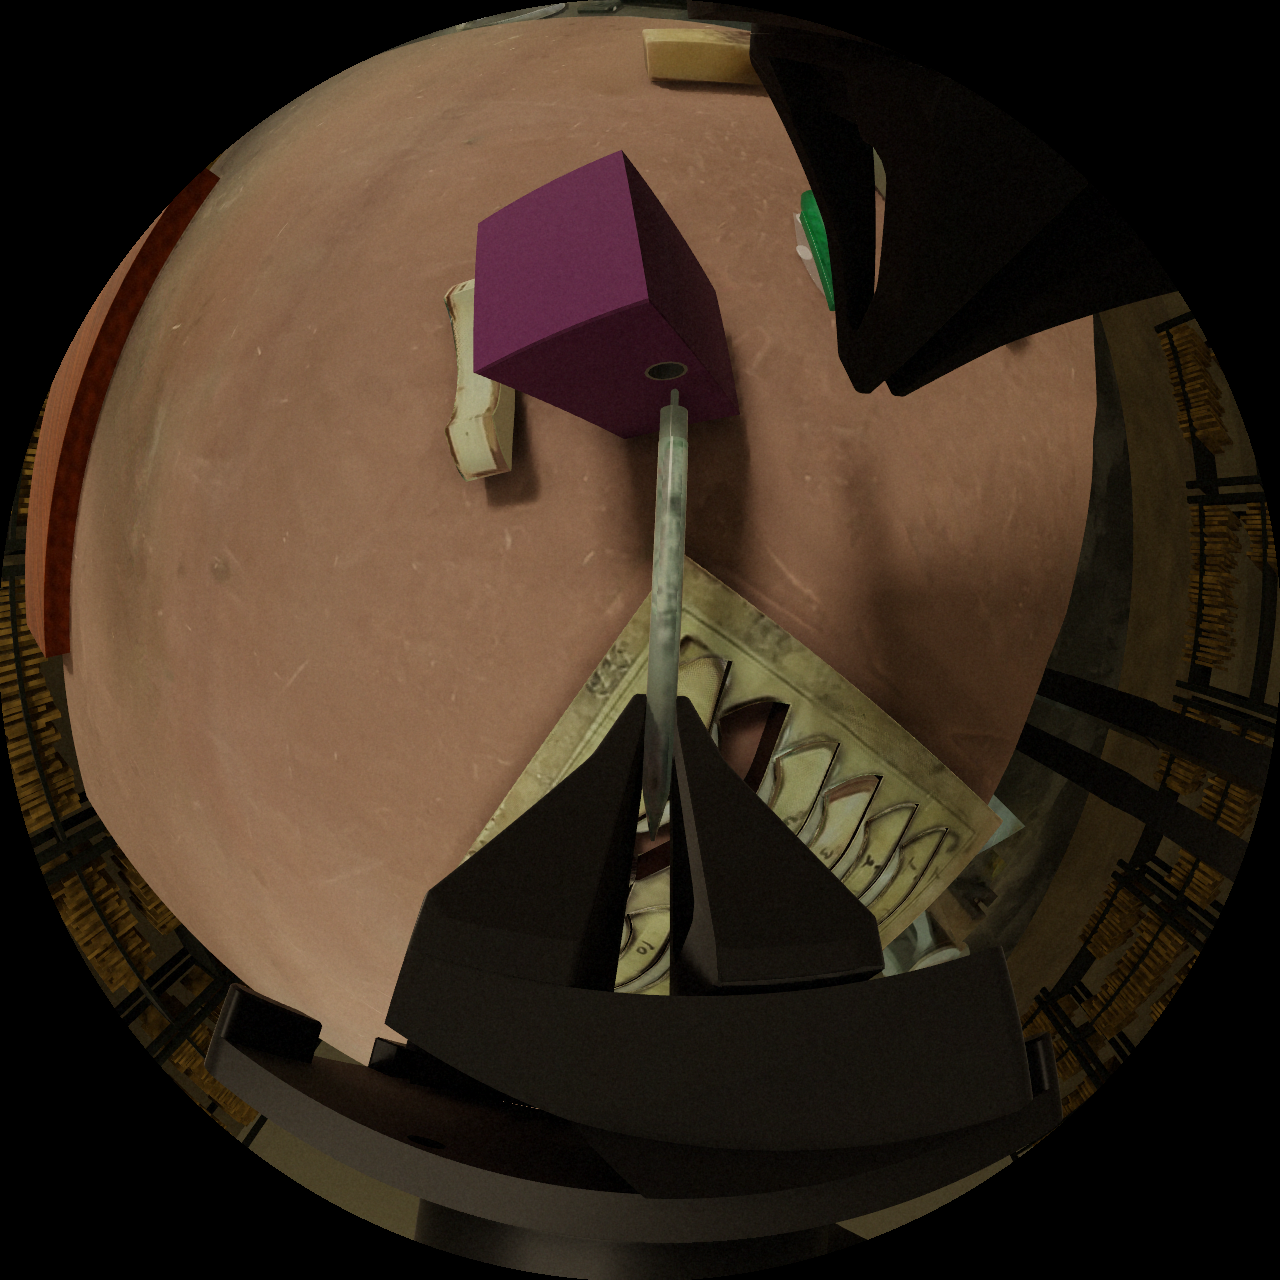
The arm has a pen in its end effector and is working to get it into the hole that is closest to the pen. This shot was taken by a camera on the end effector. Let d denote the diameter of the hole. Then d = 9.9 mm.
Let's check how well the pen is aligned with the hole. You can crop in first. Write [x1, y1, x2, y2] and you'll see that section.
[580, 340, 750, 510]
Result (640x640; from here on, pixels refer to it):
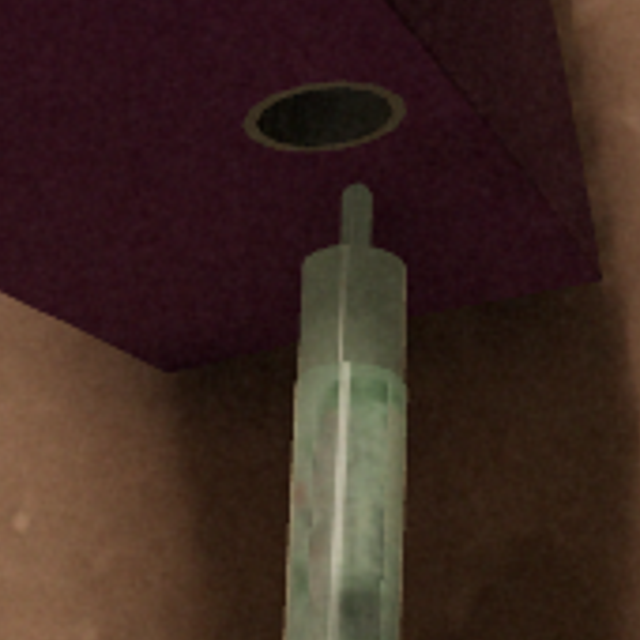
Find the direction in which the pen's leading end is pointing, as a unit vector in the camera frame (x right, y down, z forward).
[0.05, -1.00, -0.01]
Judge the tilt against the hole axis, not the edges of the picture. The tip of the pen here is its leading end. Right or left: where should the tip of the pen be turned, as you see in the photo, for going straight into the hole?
left
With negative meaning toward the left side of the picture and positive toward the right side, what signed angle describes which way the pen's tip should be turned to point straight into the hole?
-8°
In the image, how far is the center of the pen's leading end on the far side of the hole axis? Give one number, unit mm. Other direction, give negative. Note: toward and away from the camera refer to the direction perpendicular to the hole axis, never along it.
0
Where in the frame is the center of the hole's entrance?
(324, 118)
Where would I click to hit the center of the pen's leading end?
(357, 185)
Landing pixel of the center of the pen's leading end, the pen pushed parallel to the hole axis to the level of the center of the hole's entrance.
(346, 114)
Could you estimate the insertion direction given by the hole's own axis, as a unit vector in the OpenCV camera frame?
[-0.11, -0.98, -0.14]
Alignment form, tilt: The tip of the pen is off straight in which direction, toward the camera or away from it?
The tip is off straight by 8° away from the camera.
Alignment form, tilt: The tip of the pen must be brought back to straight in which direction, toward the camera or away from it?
The tip must be brought back 8° toward the camera.
